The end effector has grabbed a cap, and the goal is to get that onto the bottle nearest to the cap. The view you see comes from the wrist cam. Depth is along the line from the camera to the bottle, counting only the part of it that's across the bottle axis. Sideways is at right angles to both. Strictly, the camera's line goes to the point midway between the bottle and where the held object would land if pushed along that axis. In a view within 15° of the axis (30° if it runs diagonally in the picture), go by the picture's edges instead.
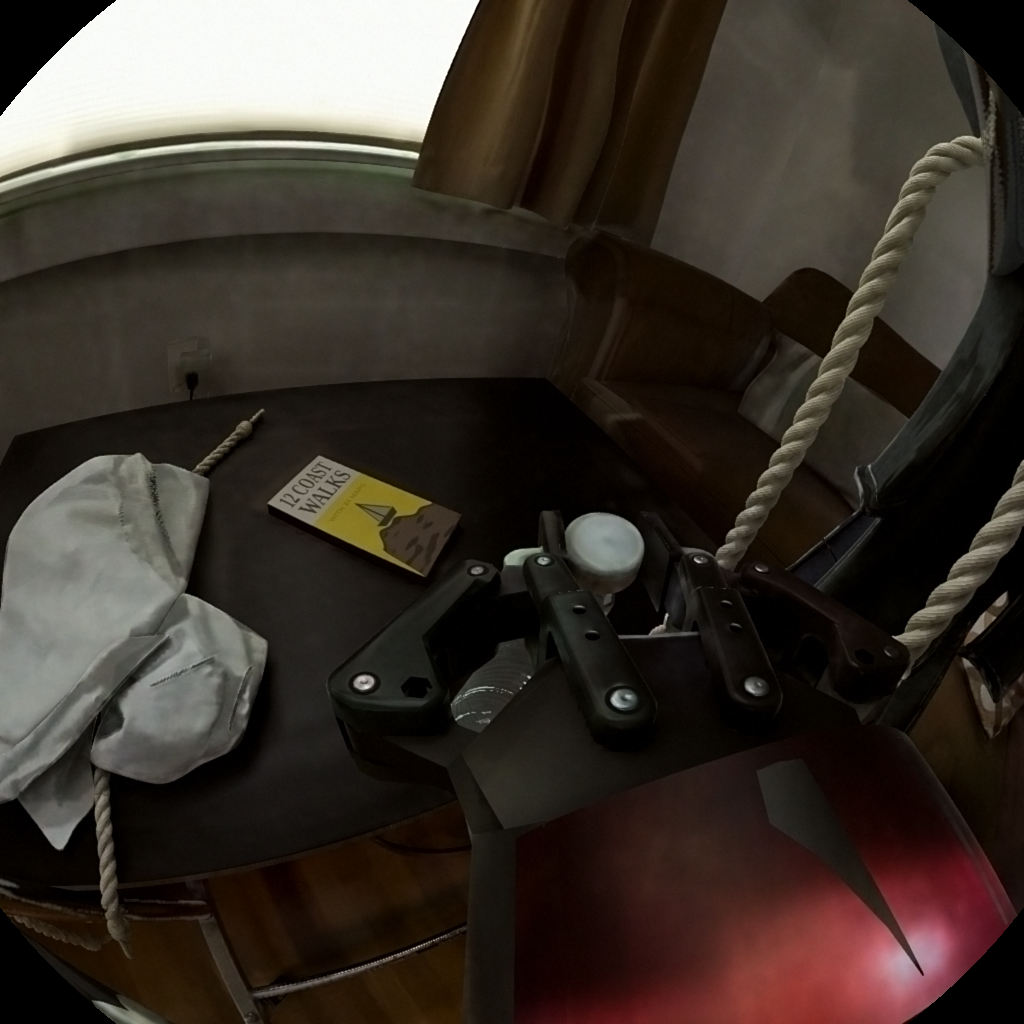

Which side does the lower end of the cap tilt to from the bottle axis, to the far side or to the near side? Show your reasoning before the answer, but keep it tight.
Lower end at (599, 561)
10 mm back along its center line: (603, 544)
If it were straight, that would be at (610, 543)
The difference has a component of 3.7 px to the near side
At about 1.75 px/mm, that's 3.7 / 1.75 = 2.1 mm
Its back end leans asin(2.1 / 10) = 12° that way, so its lower end points to the far side
Final answer: Far side
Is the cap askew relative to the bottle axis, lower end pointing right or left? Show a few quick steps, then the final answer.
Lower end at (599, 561)
10 mm back along its center line: (603, 544)
If it were straight, that would be at (610, 543)
The difference has a component of 5.3 px left
At about 2.8 px/mm, that's 5.3 / 2.8 = 1.9 mm
Its back end leans asin(1.9 / 10) = 11° that way, so its lower end points right
Final answer: Right
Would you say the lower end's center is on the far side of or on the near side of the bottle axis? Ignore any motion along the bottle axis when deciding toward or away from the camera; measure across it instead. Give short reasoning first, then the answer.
Lower end at (599, 561), bottle at (587, 585)
Gap along the axis ≈ 9.0 mm
Pushed straight on, it lands at (590, 576)
Its miss has a component of 8.9 px to the far side
Scale that way ≈ 1.82 px/mm
Offset = 8.9 / 1.82 = 4.9 mm
Final answer: Far side
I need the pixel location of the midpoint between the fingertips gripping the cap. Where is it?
(597, 534)
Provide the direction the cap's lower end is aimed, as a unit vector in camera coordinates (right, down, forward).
[0.01, 0.69, 0.73]
